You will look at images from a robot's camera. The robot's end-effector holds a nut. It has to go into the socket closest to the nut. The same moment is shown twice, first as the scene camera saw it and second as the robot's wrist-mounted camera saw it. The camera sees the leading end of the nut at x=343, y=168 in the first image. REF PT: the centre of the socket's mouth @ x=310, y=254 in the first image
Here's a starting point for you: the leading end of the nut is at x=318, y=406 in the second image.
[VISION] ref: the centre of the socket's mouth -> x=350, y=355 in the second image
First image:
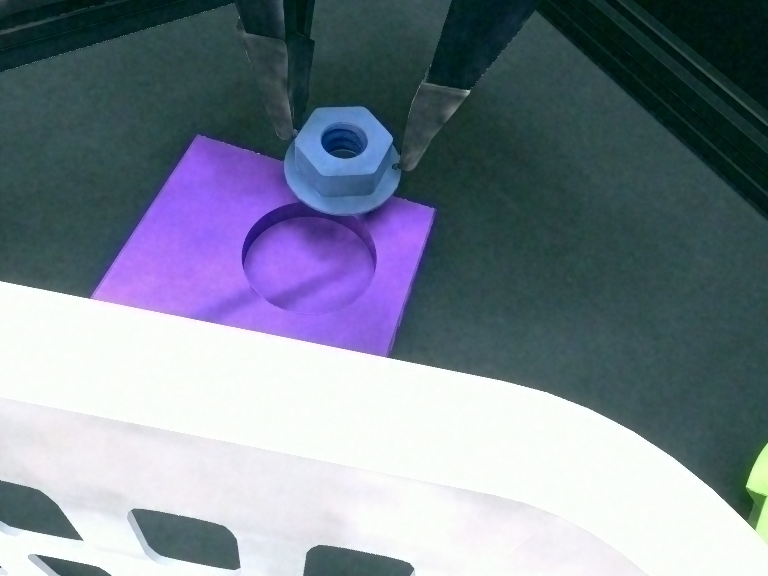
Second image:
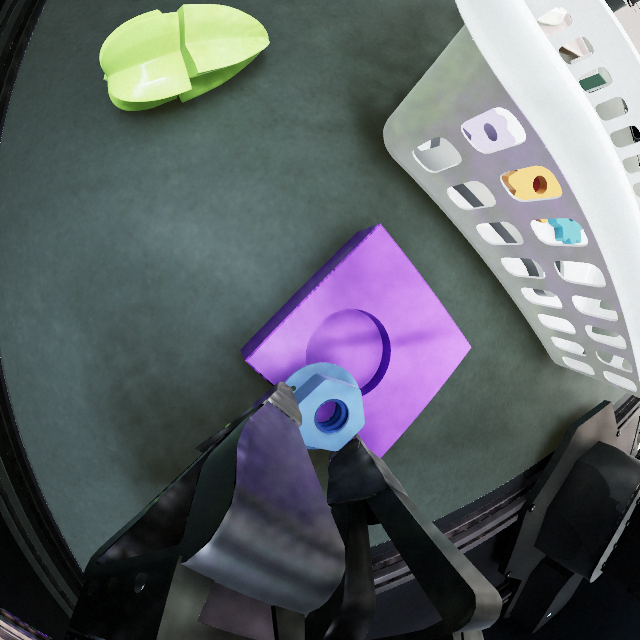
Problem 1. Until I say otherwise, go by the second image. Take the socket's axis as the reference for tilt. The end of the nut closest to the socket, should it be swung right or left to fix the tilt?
It should be swung right.
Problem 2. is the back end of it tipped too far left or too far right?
right
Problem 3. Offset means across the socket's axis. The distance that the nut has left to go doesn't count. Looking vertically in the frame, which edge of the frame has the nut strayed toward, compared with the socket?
The bottom edge
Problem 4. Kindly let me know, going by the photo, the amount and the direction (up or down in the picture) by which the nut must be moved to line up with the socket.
Up, 15.9 mm
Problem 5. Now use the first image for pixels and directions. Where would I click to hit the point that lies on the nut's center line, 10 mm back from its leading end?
x=344, y=145
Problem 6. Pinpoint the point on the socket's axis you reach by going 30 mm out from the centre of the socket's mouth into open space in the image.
x=311, y=187
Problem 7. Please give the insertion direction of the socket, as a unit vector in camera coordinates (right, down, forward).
[-0.11, 0.51, 0.85]
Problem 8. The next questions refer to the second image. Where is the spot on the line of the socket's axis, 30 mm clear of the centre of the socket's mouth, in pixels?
x=386, y=372
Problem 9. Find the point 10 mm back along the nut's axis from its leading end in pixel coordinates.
x=329, y=414
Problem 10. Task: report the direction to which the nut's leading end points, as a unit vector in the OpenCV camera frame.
[-0.36, -0.05, 0.93]
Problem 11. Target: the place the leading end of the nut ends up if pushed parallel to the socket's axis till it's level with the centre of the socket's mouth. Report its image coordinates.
x=309, y=396
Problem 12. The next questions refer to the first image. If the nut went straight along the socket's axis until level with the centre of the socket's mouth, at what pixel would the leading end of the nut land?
x=340, y=195
